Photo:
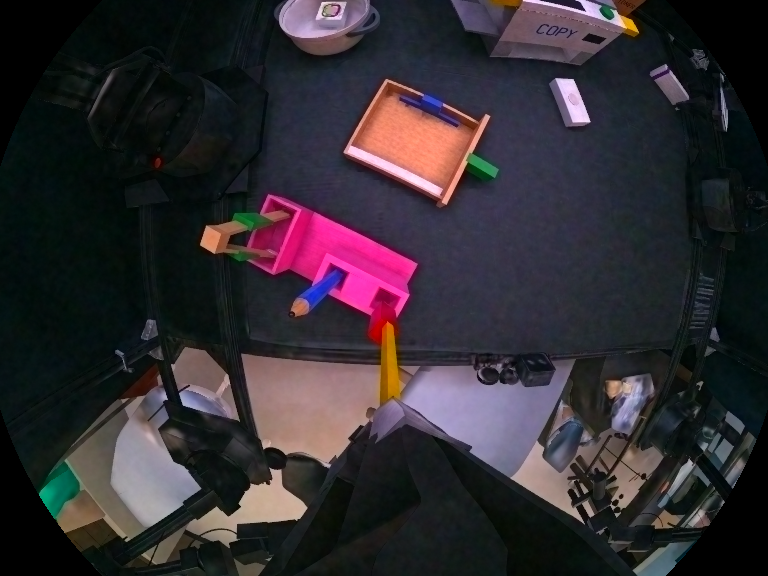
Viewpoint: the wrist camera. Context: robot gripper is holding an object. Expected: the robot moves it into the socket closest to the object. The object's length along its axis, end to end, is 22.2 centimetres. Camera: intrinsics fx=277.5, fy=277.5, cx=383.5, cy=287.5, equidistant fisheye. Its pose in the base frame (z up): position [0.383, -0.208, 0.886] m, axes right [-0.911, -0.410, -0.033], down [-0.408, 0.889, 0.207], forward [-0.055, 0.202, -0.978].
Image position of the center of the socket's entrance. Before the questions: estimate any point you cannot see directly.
(384, 302)

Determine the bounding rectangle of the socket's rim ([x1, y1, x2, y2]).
[368, 286, 400, 318]

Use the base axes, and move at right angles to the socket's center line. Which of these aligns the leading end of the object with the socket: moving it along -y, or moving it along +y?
-y

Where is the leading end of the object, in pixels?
(383, 312)

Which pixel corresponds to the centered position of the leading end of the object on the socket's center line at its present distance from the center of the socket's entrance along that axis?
(383, 306)

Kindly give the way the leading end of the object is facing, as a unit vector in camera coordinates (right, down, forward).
[0.00, -0.15, 0.99]

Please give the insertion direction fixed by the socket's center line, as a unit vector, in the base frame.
[0.00, 0.00, -1.00]

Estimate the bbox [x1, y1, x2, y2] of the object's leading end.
[371, 300, 395, 323]

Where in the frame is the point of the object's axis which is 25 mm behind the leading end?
(383, 319)

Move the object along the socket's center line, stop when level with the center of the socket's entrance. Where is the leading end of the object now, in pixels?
(384, 307)

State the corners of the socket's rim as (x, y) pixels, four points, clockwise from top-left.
(379, 286), (400, 297), (389, 318), (368, 307)

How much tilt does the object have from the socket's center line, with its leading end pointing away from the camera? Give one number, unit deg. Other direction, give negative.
+3

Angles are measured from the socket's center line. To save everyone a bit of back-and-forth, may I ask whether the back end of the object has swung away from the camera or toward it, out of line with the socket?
Toward

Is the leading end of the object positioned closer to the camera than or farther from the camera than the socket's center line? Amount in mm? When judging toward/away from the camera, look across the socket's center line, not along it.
5.2 mm farther

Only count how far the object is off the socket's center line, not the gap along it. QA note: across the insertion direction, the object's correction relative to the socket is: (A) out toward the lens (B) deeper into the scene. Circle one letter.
A

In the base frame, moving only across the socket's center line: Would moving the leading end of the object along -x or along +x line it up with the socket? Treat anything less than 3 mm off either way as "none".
none

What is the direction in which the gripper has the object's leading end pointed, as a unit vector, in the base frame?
[0.01, 0.06, -1.00]

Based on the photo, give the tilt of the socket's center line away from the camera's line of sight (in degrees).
15

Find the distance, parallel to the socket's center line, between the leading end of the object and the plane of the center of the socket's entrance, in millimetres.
Can't tell exactly at this size: roughly 0 to 24 mm. A closer look would help.
